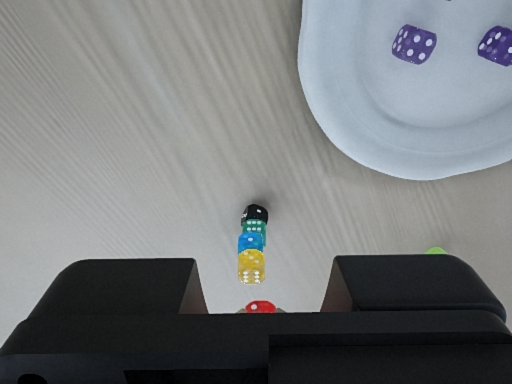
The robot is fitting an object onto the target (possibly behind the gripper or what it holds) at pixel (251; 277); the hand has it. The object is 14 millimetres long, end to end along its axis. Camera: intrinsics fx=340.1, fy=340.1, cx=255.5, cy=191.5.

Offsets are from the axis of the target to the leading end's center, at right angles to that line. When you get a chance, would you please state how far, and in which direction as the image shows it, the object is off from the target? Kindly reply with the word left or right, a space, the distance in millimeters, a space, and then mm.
right 4.4 mm
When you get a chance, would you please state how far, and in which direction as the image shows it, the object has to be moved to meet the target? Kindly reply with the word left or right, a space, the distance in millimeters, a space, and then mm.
left 4.4 mm
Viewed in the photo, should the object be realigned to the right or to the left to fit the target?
Left
